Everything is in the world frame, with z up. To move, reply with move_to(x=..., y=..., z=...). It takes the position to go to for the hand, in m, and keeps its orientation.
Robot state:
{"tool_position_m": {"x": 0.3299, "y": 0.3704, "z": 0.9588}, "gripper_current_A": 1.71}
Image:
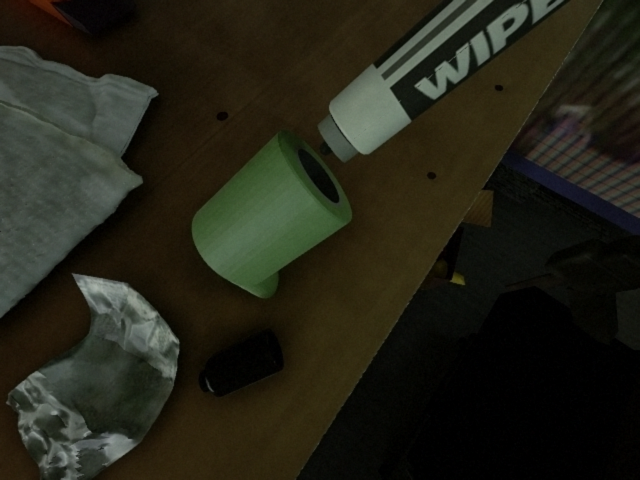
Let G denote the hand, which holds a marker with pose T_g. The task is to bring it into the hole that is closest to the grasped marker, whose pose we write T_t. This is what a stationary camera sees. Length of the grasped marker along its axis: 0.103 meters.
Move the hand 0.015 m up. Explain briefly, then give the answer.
Now at {"x": 0.3299, "y": 0.3704, "z": 0.9588}
Move by {"x": 0.0000, "y": 0.0000, "z": 0.0150}
x: 0.3299 + 0.0000 = 0.3299
y: 0.3704 + 0.0000 = 0.3704
z: 0.9588 + 0.0150 = 0.9738
=> move_to(x=0.3299, y=0.3704, z=0.9738)
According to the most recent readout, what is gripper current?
1.71 A
